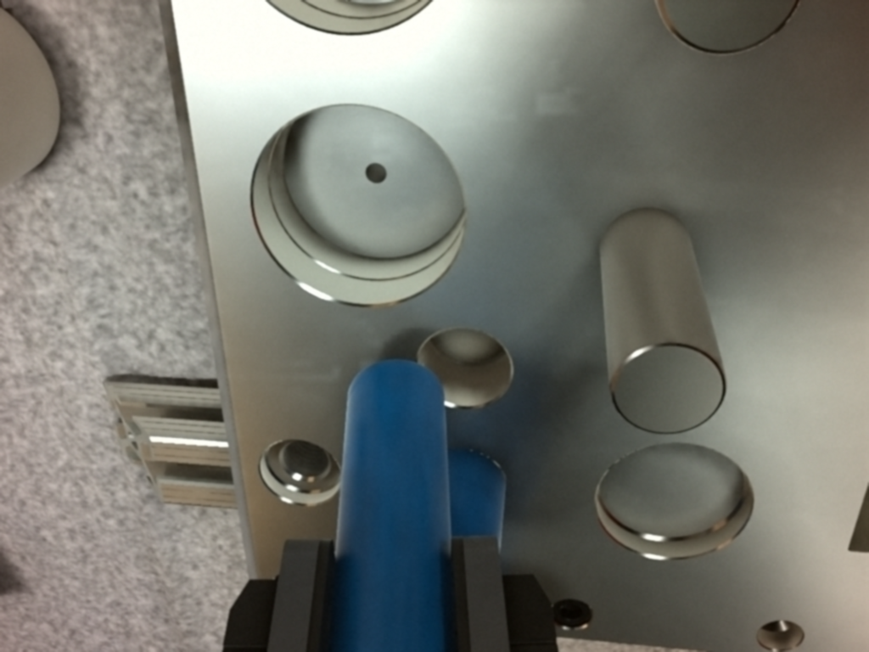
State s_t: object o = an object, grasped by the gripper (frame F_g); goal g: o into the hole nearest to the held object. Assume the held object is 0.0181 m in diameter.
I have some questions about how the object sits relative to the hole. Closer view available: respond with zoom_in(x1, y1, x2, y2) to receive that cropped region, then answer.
zoom_in(140, 132, 660, 652)
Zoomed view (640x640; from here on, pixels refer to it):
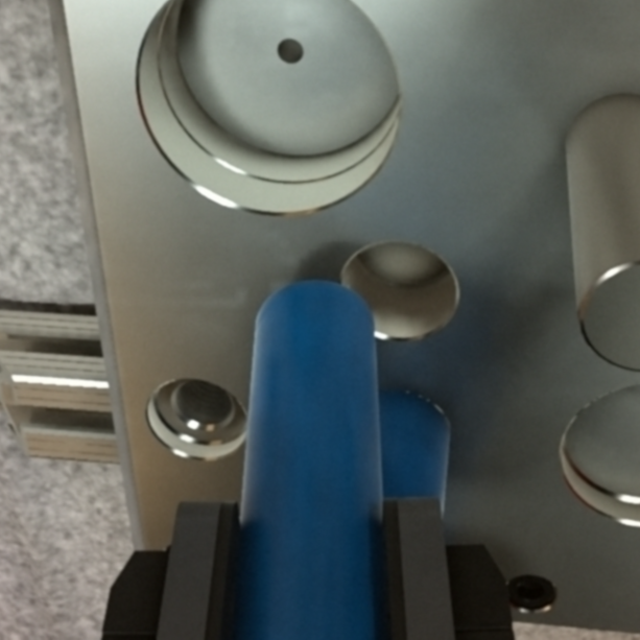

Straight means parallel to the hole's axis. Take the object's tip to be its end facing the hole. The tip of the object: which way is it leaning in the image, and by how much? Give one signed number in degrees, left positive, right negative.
9.8°

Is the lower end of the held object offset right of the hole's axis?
No

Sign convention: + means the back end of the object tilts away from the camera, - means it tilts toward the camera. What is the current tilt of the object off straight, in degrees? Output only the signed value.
+4.9

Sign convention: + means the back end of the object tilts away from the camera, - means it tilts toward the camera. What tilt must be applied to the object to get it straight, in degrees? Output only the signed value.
-4.9
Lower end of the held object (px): x=315, y=323
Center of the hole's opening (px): x=398, y=291
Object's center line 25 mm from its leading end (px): x=313, y=447
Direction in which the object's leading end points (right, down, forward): [-0.02, -0.62, 0.79]
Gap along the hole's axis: 10.5 mm
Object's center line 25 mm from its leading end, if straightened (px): x=284, y=431
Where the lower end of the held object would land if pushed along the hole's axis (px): x=326, y=285
